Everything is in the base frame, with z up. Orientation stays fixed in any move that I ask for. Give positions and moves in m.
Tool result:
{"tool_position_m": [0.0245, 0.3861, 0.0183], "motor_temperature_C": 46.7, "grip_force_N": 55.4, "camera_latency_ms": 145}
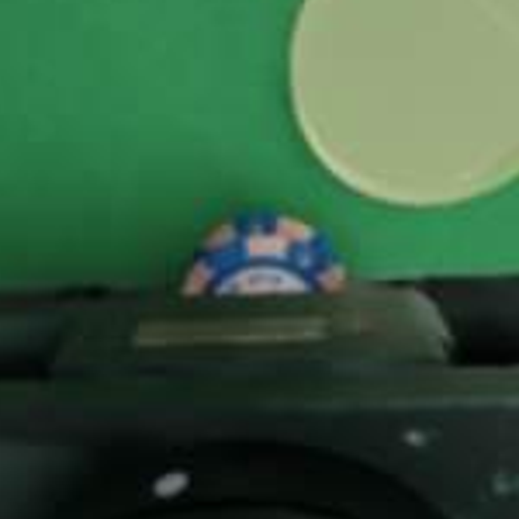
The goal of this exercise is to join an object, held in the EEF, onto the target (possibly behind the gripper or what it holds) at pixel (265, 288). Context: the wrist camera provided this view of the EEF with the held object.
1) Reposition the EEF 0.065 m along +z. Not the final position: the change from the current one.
[0.0000, 0.0000, 0.0650]
